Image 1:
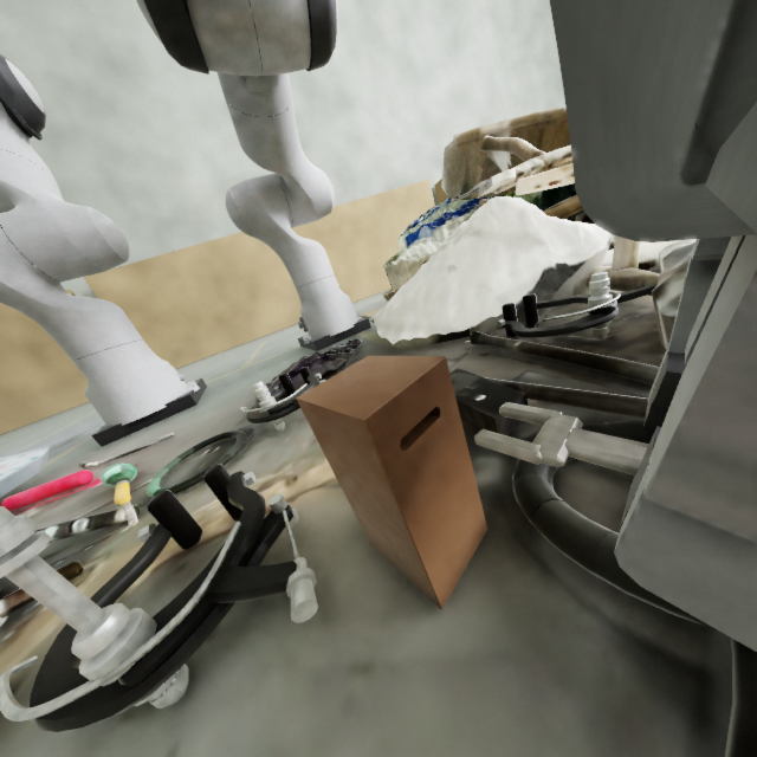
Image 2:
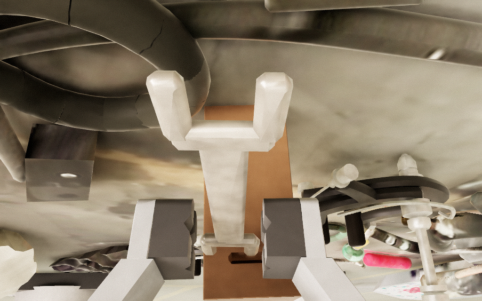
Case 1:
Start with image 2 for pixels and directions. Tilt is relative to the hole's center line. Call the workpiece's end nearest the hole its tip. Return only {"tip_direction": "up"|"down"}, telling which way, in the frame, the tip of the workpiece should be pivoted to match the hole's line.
{"tip_direction": "up"}

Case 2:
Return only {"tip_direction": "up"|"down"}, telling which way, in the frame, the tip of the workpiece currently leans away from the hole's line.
{"tip_direction": "down"}

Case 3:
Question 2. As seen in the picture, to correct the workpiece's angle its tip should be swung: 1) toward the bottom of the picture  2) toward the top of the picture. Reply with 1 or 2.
2

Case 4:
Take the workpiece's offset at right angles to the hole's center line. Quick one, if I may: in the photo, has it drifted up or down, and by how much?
Down, 1 mm

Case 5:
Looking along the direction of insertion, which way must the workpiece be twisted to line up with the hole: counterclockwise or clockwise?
counterclockwise

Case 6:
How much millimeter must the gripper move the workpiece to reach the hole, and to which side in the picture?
9 mm to the right

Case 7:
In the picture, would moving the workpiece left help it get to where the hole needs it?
No
